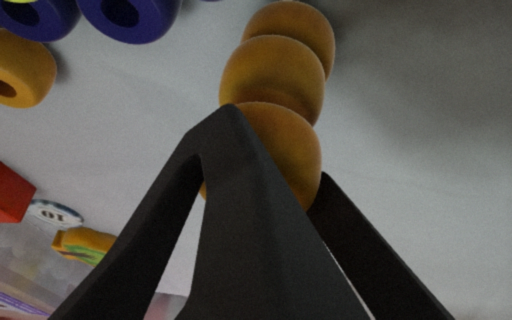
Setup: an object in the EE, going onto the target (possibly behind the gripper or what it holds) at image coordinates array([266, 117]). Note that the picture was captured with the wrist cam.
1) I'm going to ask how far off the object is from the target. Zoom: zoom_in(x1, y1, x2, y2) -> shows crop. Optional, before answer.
zoom_in(200, 0, 370, 170)
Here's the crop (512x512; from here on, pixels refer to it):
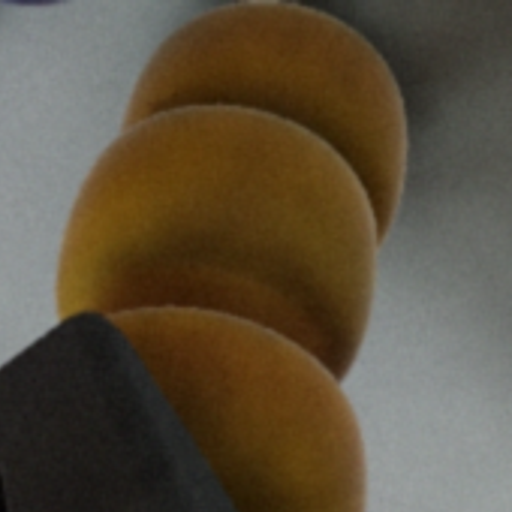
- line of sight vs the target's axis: 53 degrees
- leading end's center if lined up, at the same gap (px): [183, 440]
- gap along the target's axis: 9.2 mm

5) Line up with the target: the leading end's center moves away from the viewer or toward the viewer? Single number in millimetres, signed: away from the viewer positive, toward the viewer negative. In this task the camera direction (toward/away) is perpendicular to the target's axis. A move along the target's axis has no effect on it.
+5.4

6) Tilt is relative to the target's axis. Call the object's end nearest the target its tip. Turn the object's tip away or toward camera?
toward
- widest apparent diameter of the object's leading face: 320 px
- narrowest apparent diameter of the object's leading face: 199 px
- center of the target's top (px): [200, 354]
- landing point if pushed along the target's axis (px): [214, 317]
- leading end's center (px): [197, 405]
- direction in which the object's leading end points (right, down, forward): [0.18, -0.80, 0.57]
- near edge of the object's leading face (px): [219, 298]
